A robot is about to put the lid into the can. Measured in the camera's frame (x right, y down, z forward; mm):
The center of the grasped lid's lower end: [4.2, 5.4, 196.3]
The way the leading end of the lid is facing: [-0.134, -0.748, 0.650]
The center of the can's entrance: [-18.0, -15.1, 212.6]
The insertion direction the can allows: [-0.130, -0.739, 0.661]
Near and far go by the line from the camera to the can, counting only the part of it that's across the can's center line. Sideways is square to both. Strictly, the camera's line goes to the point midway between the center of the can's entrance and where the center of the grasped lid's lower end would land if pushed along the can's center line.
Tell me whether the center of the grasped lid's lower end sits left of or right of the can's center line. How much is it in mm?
18.5 mm right
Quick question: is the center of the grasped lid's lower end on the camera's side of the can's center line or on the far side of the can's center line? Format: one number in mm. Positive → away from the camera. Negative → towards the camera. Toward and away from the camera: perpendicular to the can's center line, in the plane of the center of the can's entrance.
3.0
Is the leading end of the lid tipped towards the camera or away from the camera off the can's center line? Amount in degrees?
1° towards
